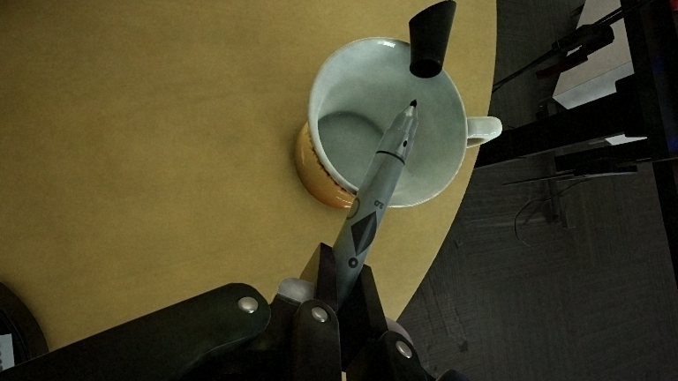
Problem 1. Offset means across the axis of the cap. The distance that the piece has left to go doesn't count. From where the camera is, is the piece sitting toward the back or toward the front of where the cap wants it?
back
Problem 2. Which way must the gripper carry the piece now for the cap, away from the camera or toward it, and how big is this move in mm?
Toward the camera, 1.5 mm.
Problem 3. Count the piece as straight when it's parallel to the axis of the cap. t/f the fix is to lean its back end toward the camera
false
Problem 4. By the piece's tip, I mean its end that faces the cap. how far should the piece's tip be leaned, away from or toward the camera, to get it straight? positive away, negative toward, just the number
-6.9°
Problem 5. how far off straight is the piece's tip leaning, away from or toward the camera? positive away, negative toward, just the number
+6.9°
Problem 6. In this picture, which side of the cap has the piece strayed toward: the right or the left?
It has strayed toward the left.
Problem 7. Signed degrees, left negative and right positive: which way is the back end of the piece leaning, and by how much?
-9.5°
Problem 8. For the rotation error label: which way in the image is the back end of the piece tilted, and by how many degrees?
Left, 9.5°
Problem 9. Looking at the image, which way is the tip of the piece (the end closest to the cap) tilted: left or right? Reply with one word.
right
